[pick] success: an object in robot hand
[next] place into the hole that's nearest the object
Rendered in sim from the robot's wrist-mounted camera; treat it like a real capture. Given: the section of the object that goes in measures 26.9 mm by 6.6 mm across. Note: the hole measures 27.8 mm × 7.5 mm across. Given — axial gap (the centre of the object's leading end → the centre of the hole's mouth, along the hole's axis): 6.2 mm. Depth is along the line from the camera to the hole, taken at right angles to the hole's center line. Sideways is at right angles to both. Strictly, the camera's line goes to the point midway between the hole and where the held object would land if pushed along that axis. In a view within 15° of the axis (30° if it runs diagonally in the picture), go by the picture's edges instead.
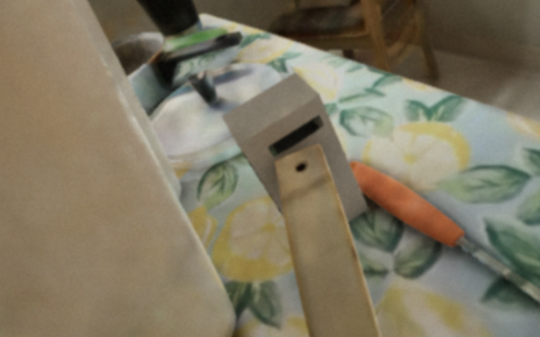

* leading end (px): [297, 154]
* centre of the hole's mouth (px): [296, 136]
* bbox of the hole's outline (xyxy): [273, 119, 318, 152]
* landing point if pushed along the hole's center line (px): [293, 148]
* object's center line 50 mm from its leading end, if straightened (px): [343, 214]
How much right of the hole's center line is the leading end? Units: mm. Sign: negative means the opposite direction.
-5.7
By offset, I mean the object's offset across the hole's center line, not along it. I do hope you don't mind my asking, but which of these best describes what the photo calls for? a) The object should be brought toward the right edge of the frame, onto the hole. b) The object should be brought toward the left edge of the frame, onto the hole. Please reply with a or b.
a
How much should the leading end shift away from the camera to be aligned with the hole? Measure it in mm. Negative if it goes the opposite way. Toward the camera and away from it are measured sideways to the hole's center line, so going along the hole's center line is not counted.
-5.4
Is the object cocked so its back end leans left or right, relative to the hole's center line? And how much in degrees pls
left, 15 deg
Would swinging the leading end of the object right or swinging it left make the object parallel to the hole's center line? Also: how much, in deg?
left, 15 deg
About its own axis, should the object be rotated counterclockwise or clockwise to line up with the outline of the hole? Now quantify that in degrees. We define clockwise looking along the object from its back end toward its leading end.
clockwise, 1 deg
